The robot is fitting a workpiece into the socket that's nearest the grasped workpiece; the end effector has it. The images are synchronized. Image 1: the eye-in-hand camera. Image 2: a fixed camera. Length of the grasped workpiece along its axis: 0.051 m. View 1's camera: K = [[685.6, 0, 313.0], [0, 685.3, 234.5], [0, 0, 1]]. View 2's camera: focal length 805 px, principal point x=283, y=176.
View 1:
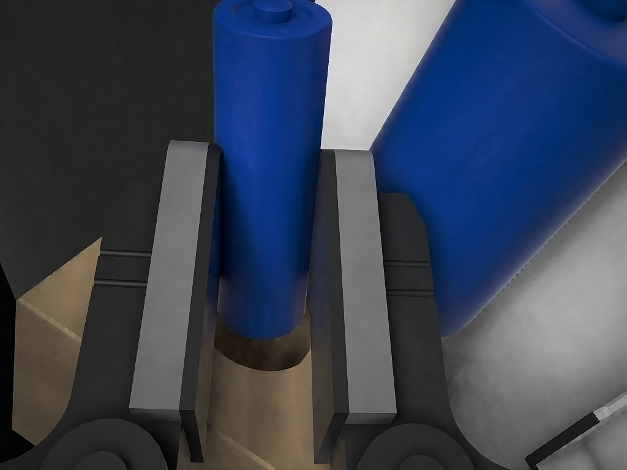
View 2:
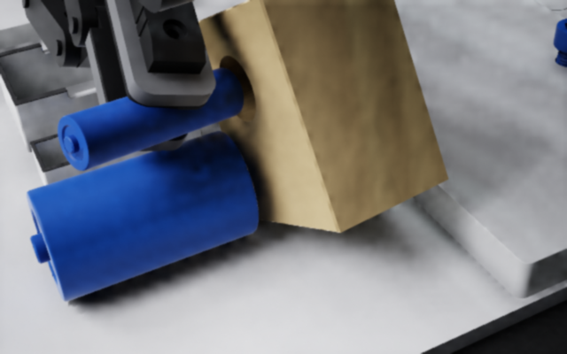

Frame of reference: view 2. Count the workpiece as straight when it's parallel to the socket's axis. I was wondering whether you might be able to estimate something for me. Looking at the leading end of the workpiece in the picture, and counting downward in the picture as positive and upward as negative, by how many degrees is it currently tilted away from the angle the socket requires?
+1.6°

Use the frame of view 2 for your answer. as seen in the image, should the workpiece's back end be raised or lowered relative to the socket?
it should be lowered.

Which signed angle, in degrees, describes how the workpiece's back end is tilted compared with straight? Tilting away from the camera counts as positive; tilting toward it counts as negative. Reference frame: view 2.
-13.6°

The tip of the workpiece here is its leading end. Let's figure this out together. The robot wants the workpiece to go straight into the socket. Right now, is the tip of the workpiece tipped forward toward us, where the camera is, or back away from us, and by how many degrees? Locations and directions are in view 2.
Back away from us, 13.6 degrees.

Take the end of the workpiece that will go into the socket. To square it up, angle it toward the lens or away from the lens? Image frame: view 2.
Toward the lens
